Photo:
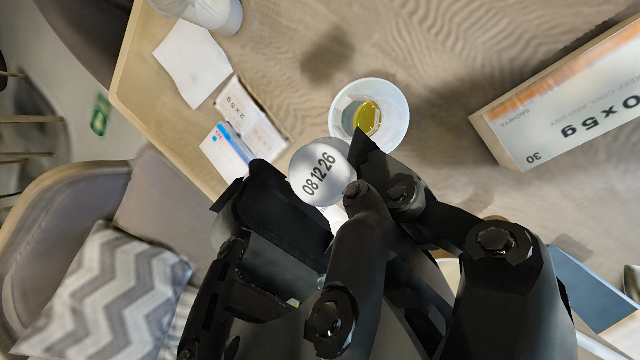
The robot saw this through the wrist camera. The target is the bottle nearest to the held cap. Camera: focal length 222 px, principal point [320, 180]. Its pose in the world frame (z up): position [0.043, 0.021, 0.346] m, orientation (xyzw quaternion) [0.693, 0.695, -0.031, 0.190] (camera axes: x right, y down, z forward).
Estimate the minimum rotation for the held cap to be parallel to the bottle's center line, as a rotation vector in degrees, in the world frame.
[-2, -3, 0]

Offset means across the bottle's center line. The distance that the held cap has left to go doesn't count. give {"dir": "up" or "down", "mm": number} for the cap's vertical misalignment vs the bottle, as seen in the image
{"dir": "down", "mm": 25.4}

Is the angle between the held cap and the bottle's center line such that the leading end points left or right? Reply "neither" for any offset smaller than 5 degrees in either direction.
neither

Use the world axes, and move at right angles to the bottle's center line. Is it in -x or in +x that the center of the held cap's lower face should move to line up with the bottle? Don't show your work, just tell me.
-x

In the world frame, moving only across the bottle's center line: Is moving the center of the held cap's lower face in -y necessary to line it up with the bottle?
no

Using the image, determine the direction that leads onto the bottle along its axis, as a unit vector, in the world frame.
[0.00, 0.00, -1.00]

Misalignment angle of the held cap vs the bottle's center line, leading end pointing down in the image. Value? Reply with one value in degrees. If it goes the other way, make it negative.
-3

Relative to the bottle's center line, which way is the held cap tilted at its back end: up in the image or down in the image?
down

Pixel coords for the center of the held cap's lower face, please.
[330, 166]

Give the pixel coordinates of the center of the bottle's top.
[354, 118]

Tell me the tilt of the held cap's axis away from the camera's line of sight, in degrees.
21 degrees

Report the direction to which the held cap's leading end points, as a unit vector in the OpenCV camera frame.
[0.33, -0.27, 0.90]

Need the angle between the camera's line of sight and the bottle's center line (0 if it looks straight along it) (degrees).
10 degrees

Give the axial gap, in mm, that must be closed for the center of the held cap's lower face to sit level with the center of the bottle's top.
Unclear from nearly end-on: roughly 8 to 23 mm. A look from the side would help.

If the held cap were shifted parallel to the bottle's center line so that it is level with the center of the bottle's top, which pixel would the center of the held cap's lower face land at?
[337, 162]

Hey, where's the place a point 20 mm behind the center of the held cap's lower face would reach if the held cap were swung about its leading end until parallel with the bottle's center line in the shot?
[318, 173]

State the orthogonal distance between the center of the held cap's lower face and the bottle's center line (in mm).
27.0 mm
